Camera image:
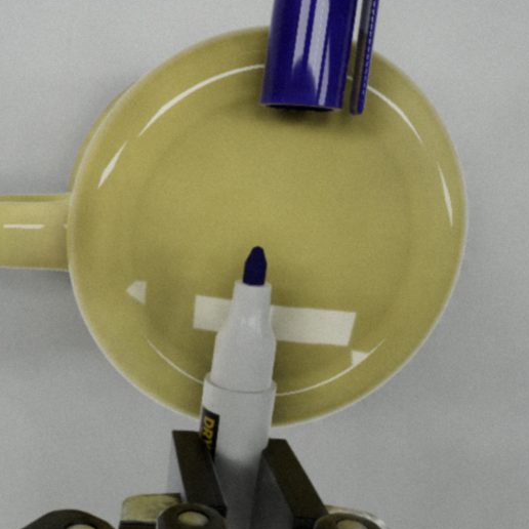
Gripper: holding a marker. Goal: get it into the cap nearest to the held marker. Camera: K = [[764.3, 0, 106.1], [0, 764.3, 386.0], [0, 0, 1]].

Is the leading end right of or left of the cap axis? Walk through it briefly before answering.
Leading end at (258, 245), cap at (299, 107)
Gap along the axis ≈ 26.5 mm
Pushed straight in, it lands at (277, 103)
Its miss has a component of 22.7 px left
Scale that way ≈ 5.32 px/mm
Offset = 22.7 / 5.32 = 4.3 mm
Answer: Left
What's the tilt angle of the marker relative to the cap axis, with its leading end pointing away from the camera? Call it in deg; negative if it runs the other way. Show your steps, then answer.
Leading end at (258, 245)
50 mm back along its center line: (228, 472)
If it were straight, that would be at (227, 477)
The difference has a component of 4.6 px farther from the camera
At about 1.76 px/mm, that's 4.6 / 1.76 = 2.6 mm
Its tail end leans asin(2.6 / 50) = 3° that way, so its leading end points closer to the camera
Answer: -3
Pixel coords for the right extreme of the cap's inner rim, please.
(334, 110)
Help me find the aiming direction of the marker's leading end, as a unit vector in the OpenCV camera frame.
[0.07, -0.94, -0.34]
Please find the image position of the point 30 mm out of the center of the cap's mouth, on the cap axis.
(277, 261)
